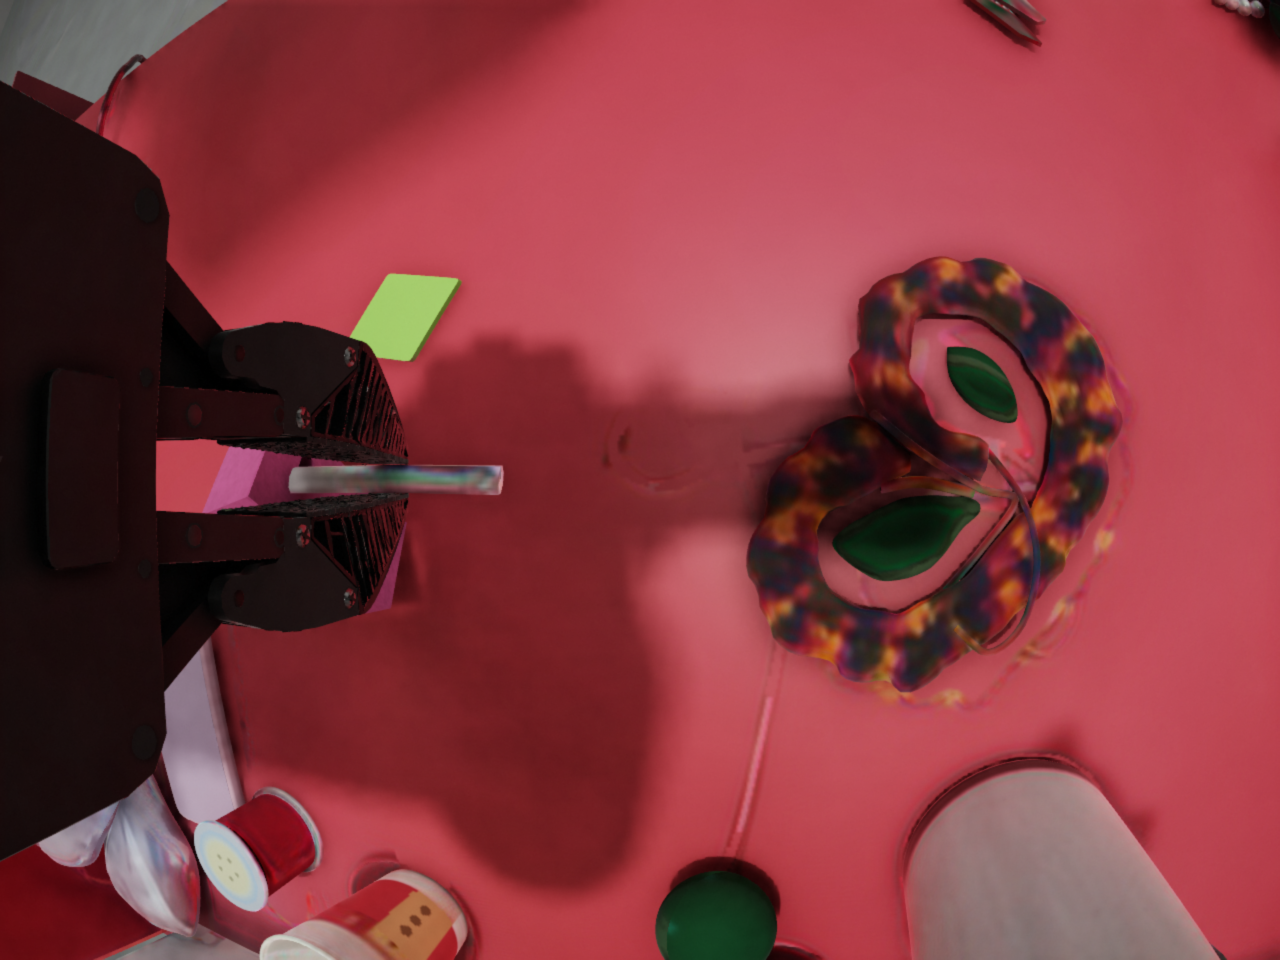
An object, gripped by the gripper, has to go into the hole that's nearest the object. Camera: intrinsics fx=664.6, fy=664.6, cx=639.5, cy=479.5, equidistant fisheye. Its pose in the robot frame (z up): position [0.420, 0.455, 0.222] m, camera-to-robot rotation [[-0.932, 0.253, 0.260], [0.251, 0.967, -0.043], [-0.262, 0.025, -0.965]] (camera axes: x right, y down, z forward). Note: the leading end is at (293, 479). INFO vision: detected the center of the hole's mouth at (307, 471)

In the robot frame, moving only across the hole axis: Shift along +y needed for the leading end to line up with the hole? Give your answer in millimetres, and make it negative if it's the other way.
-3.0

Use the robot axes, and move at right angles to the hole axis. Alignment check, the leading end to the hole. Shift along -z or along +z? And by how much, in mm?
-z, 9.3 mm

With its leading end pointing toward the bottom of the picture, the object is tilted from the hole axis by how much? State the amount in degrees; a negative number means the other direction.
-17

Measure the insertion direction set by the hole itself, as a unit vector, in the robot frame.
[1.00, 0.00, 0.00]

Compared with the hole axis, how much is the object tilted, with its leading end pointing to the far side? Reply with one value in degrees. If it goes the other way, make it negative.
-7

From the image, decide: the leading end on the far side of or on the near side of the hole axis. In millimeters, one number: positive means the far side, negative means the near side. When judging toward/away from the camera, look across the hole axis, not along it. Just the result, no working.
-9.7

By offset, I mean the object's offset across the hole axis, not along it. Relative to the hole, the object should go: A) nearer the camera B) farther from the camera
B

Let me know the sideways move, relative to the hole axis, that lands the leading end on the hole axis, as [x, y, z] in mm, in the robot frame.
[0.0, -3.0, -9.3]

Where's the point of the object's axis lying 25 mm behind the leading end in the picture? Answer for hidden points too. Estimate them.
(357, 480)

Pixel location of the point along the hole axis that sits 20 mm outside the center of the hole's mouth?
(349, 455)

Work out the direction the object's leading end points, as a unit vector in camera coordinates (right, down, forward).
[-1.00, 0.00, 0.08]

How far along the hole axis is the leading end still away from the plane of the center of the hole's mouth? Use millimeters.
1.5 mm

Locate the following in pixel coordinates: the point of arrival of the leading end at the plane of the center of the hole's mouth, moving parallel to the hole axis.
(290, 481)
